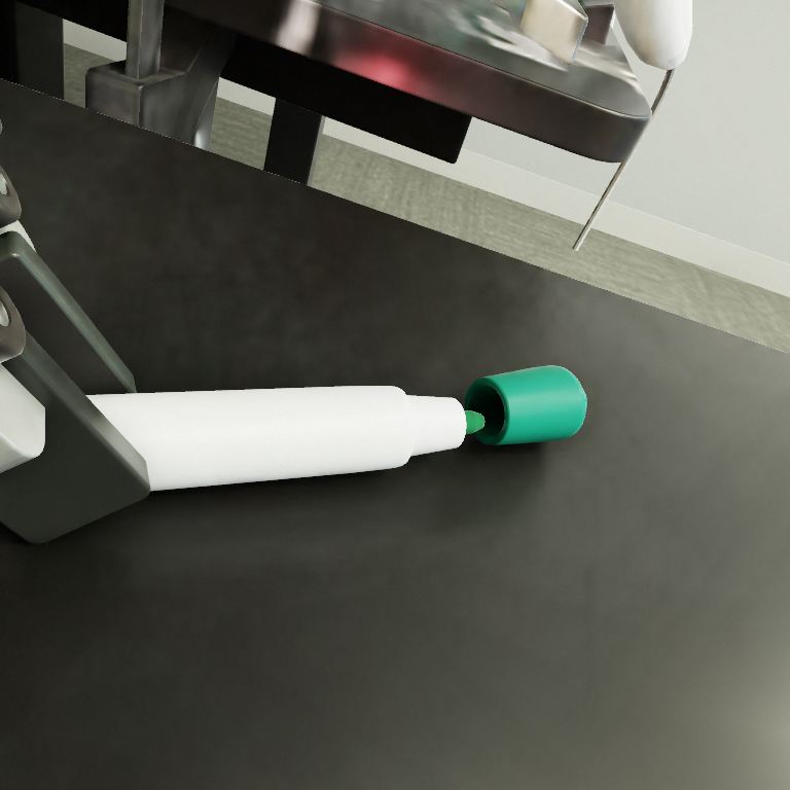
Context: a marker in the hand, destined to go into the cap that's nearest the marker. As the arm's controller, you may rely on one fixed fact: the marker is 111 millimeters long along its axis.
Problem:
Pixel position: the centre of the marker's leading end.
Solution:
(481, 421)
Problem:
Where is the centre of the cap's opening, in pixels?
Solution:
(485, 411)
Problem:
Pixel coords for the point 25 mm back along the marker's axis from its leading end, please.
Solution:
(379, 427)
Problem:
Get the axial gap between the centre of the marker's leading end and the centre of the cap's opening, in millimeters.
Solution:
3
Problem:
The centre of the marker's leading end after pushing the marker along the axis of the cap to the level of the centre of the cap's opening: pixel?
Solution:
(493, 419)
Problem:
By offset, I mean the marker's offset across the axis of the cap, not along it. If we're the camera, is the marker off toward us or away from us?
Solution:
toward us
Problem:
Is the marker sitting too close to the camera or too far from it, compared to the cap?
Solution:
Too close
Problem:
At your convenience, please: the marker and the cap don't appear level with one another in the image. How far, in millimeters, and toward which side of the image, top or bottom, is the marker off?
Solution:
Toward the bottom, 2 mm
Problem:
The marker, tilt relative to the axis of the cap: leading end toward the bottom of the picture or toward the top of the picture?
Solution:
down
